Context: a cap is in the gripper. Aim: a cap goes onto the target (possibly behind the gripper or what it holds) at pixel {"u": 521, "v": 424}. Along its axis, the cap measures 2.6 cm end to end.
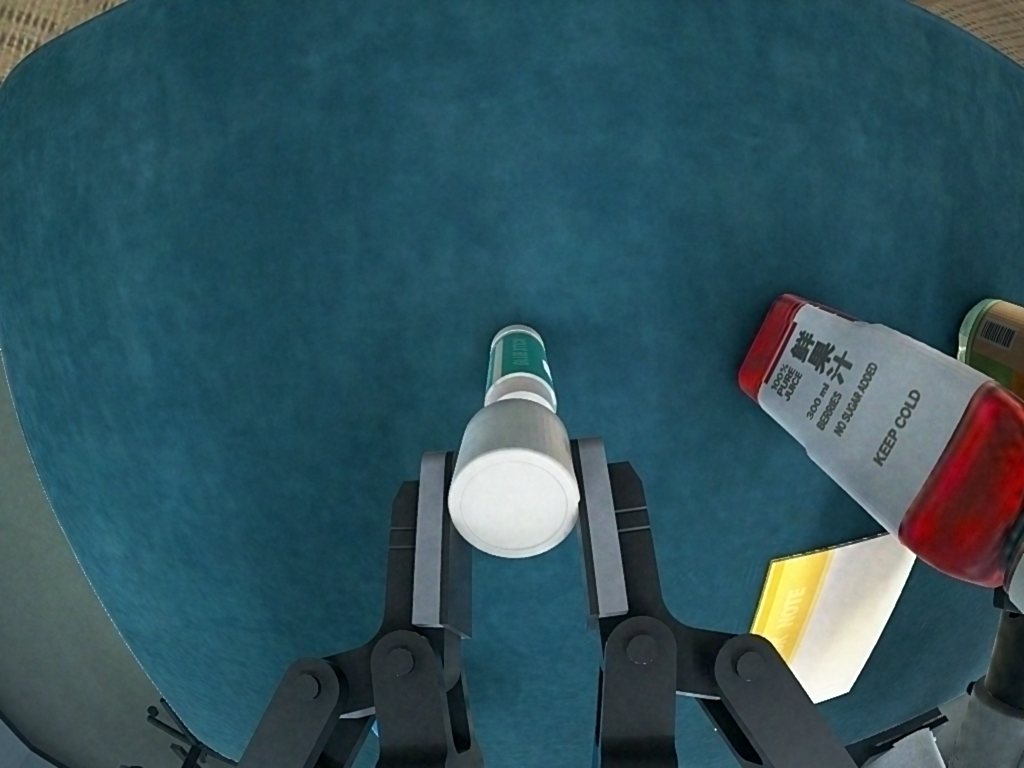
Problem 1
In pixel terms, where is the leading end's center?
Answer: (515, 447)

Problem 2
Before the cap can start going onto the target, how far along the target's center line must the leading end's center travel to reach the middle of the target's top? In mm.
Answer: 36.5 mm

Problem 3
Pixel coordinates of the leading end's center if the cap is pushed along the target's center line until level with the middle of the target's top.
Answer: (515, 392)

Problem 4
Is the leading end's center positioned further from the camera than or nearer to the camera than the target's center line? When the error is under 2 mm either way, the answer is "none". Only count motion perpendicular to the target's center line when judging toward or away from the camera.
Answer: Nearer

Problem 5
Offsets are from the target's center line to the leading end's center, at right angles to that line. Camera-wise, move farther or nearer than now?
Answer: Farther

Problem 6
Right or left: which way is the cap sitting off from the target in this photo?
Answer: left

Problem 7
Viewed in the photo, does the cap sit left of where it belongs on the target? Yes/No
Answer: Yes

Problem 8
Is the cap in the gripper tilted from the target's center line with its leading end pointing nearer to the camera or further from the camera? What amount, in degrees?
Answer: Further, 1°

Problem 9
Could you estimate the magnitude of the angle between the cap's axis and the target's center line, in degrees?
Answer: 1°
